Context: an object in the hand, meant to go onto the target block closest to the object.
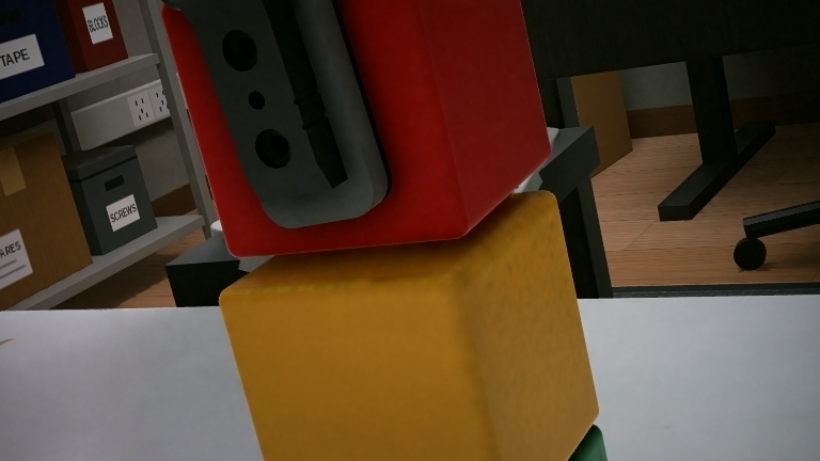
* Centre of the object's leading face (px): [397, 208]

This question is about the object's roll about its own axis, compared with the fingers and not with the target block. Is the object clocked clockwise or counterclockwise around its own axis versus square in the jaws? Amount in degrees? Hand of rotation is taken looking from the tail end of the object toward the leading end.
Counterclockwise, 2 degrees

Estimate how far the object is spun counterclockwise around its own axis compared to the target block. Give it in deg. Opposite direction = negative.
2

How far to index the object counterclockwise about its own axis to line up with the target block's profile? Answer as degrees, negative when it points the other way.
-2
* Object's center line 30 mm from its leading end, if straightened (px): [360, 51]
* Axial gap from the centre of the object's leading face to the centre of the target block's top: 2 mm
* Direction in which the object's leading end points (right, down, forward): [0.23, 0.94, 0.26]

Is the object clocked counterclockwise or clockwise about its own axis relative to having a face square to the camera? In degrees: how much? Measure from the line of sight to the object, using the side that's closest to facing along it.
Clockwise, 29 degrees
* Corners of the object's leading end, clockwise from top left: [227, 262], [345, 183], [555, 158], [465, 241]
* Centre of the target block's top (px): [390, 237]
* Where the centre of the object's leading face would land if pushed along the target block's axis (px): [400, 220]
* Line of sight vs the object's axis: 76 degrees

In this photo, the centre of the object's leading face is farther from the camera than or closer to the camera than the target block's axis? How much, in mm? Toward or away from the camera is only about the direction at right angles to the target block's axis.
Farther, 10 mm

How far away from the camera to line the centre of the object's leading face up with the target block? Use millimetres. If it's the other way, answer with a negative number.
-10

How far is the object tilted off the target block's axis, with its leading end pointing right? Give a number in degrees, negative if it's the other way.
0
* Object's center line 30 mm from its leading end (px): [359, 51]
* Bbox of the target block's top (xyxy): [212, 186, 556, 292]
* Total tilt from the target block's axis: 0 degrees
